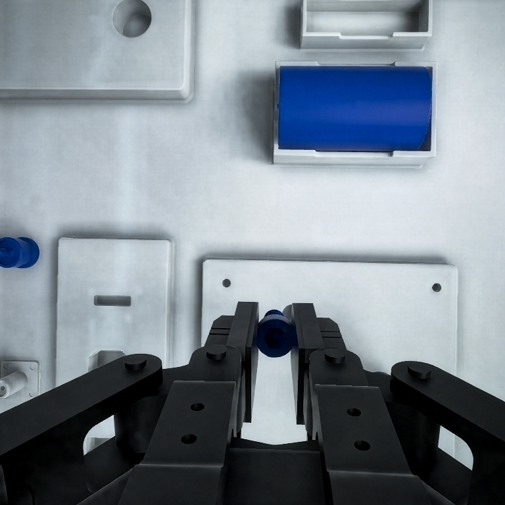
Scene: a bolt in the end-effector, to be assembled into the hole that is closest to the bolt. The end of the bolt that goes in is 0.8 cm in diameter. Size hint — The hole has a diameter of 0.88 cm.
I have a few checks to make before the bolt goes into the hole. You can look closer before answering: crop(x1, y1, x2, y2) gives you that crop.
crop(220, 260, 320, 360)
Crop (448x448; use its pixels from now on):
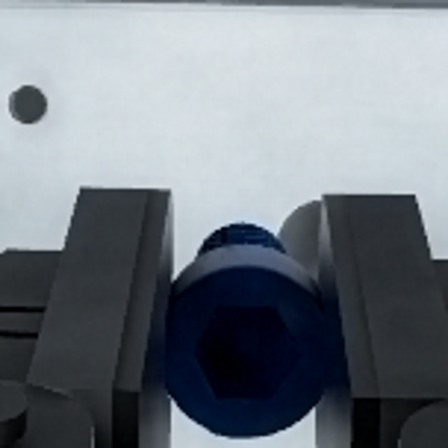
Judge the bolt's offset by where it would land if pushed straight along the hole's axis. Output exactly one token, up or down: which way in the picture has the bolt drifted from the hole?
up
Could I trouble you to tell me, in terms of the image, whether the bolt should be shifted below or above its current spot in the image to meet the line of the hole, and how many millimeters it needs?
Below, 1.4 mm
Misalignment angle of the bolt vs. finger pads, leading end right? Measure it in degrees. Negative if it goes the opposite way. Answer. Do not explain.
-1
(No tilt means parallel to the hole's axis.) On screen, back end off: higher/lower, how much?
Lower, 4°
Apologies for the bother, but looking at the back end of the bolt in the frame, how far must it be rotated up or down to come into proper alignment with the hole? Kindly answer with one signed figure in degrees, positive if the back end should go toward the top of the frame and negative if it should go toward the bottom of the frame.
+4°
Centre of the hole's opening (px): (322, 247)
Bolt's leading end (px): (241, 269)
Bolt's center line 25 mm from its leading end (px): (245, 342)
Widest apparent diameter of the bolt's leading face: 97 px
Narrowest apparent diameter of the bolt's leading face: 94 px
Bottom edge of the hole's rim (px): (322, 293)
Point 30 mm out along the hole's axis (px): (337, 293)
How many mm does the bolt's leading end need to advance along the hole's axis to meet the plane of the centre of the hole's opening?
Can't tell exactly from nearly end-on: roughly 10 to 32 mm. A side view would help.
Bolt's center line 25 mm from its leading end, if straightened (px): (242, 317)
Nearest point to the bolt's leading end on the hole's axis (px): (335, 287)
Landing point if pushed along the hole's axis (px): (241, 231)
